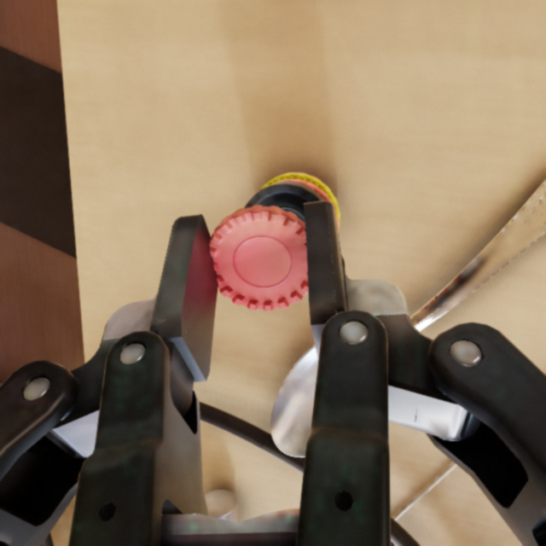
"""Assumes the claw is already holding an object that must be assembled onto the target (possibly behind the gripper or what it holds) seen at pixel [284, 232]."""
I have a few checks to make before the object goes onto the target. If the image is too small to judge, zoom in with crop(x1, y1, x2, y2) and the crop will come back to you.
crop(140, 130, 360, 350)
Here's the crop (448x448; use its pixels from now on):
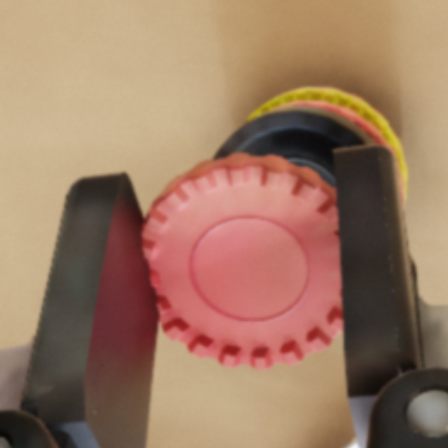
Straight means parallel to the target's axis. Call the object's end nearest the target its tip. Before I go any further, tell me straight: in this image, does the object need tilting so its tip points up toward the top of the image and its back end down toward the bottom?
No
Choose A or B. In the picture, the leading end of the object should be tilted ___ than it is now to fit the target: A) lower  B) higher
A
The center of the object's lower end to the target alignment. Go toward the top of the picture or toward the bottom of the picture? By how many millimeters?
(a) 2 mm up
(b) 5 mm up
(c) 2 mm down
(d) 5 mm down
a
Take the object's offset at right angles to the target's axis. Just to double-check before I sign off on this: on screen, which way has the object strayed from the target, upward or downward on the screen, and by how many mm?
Downward, 2 mm
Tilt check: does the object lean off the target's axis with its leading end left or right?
Left
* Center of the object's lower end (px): (252, 257)
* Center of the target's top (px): (294, 210)
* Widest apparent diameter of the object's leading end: 226 px
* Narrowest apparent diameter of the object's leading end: 198 px
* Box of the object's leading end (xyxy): [140, 151, 365, 351]
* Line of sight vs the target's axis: 19 degrees
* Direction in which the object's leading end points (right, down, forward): [0.06, -0.51, 0.86]
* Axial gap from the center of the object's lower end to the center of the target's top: 22 mm
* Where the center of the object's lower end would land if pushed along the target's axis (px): (287, 218)
